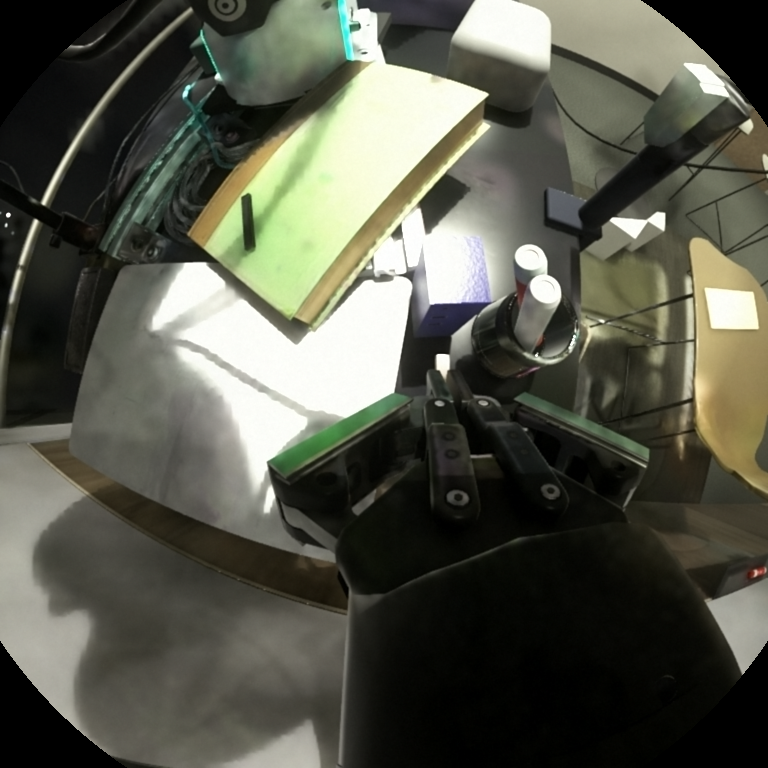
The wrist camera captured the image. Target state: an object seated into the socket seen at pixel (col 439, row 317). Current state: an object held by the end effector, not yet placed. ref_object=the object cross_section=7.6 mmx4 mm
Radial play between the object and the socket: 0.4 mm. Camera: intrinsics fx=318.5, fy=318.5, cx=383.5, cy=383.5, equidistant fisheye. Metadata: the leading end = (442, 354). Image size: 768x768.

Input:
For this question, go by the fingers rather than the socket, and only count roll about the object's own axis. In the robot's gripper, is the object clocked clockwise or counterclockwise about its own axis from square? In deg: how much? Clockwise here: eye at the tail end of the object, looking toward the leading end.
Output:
Hard to tell from this view: probably between 29° clockwise and 5° counterclockwise. A closer look or another angle would help.

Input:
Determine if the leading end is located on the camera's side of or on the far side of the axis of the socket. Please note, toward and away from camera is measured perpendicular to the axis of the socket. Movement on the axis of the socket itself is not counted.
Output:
Camera's side

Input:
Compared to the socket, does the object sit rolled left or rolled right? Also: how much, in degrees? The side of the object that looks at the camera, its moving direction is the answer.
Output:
Hard to tell from this view: probably between 5° left and 29° right. I'd look again from closer, or from another side.

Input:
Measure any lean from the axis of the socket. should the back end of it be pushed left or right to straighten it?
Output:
right

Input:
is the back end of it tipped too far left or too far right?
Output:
left
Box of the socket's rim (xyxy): [431, 316, 446, 318]
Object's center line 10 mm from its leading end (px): (442, 373)
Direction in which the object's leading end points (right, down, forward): [0.02, -1.00, 0.00]
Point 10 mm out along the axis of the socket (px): (440, 334)
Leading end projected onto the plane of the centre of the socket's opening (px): (438, 313)
